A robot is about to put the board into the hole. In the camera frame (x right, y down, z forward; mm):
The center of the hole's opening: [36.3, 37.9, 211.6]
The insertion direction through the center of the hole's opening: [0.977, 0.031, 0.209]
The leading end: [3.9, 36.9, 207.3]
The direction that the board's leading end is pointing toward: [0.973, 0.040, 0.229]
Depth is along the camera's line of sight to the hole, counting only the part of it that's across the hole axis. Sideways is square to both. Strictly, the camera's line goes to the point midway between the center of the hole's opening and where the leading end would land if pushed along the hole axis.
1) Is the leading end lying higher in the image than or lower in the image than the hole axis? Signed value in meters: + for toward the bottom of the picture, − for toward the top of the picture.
-0.0004

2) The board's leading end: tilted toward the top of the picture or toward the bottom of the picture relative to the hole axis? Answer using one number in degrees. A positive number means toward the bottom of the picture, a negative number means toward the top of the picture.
0.3

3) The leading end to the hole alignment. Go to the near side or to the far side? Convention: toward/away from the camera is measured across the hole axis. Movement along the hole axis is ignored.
near side

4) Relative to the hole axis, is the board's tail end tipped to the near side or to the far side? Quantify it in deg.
1.2° to the near side
